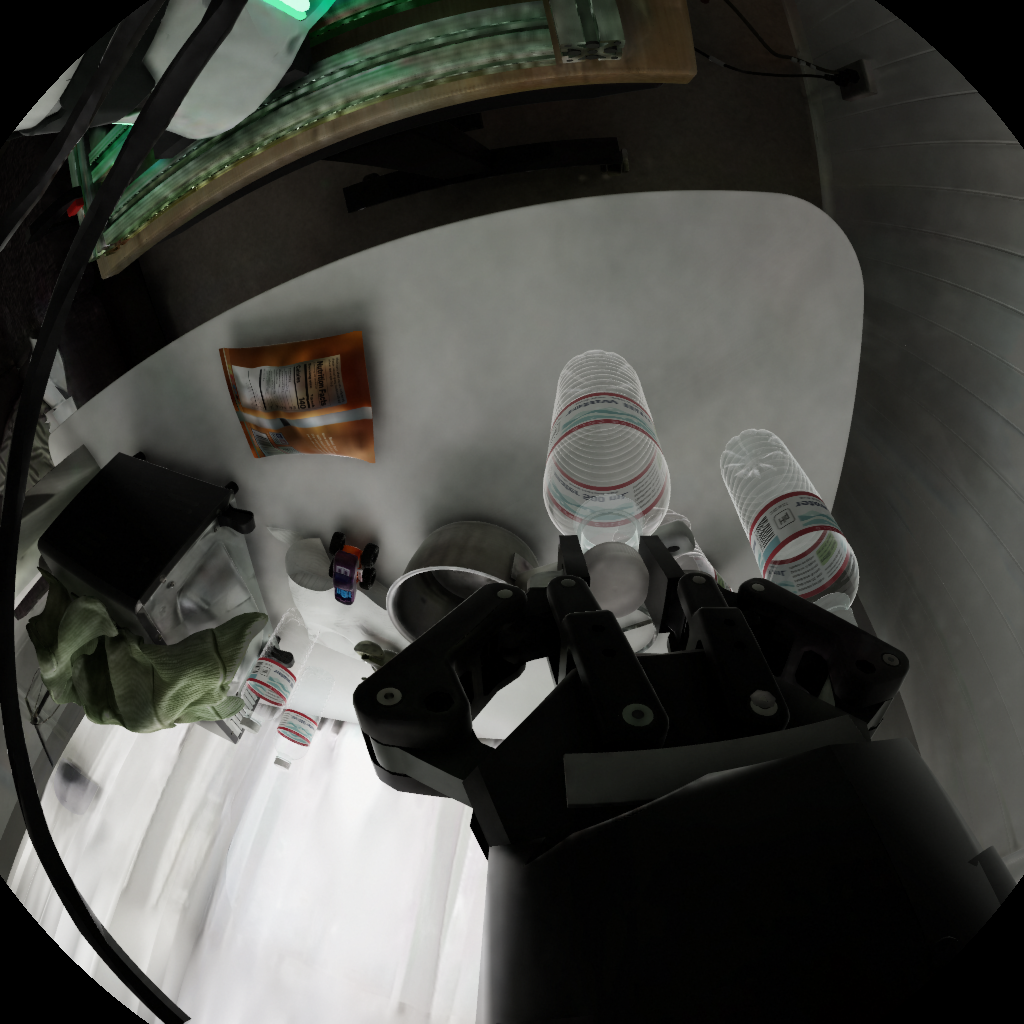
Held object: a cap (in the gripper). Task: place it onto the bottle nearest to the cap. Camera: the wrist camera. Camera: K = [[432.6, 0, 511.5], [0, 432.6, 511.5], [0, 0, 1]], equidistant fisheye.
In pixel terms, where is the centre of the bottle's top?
(609, 537)
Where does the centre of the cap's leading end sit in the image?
(609, 575)
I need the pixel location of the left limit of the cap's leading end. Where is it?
(574, 579)
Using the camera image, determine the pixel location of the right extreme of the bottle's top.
(643, 535)
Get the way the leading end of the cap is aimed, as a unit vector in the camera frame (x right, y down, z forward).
[0.03, -0.31, 0.95]
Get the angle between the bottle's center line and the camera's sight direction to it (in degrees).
41
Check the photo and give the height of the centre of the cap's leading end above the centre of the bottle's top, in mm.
22.1
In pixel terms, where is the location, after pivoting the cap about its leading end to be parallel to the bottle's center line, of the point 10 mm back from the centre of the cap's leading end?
(610, 594)
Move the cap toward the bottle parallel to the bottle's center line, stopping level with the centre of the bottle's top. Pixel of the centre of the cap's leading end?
(608, 537)
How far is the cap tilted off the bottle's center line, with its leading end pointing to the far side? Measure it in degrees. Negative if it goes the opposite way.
+18
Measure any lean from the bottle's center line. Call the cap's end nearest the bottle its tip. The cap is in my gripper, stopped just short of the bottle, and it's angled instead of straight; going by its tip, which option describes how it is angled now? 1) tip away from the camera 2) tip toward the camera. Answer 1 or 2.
1
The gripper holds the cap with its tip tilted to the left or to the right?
The tip is tilted to the left.
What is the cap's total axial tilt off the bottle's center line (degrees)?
20
